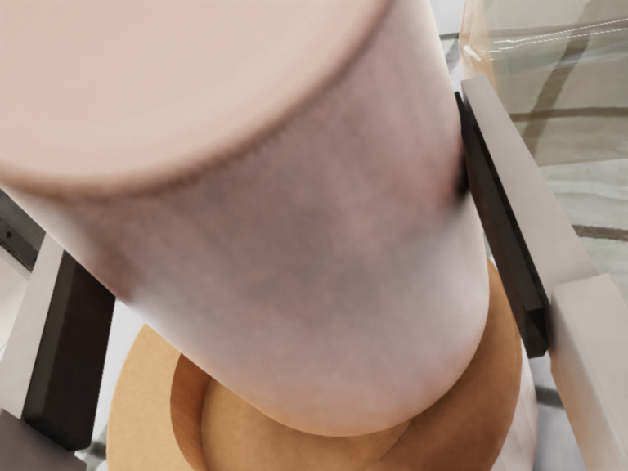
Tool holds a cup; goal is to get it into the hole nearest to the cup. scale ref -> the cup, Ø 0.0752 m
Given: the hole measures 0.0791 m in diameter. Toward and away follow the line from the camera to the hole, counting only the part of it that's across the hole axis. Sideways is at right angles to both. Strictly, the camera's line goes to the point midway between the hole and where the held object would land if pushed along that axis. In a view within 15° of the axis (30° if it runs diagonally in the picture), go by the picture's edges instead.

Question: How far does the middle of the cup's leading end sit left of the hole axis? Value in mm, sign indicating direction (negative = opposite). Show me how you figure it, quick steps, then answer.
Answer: Lower end at (342, 290), hole at (294, 357)
Gap along the axis ≈ 14.0 mm
Pushed straight in, it lands at (359, 318)
Its miss has a component of 74.9 px right
Scale that way ≈ 3.56 px/mm
Offset = 74.9 / 3.56 = 21.0 mm
=> -21.0
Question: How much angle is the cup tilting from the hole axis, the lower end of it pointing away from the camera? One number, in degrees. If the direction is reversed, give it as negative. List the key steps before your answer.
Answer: Lower end at (342, 290)
50 mm back along its center line: (290, 203)
If it were straight, that would be at (265, 153)
The difference has a component of 45.4 px towards the camera
At about 2.96 px/mm, that's 45.4 / 2.96 = 15.3 mm
Its tail end leans asin(15.3 / 50) = 18° that way, so its lower end points away from the camera
=> 18
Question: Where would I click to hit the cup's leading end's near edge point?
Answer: (428, 408)
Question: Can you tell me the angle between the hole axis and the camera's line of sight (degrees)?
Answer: 39°
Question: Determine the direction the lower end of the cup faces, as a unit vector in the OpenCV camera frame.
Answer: [0.25, 0.42, 0.87]
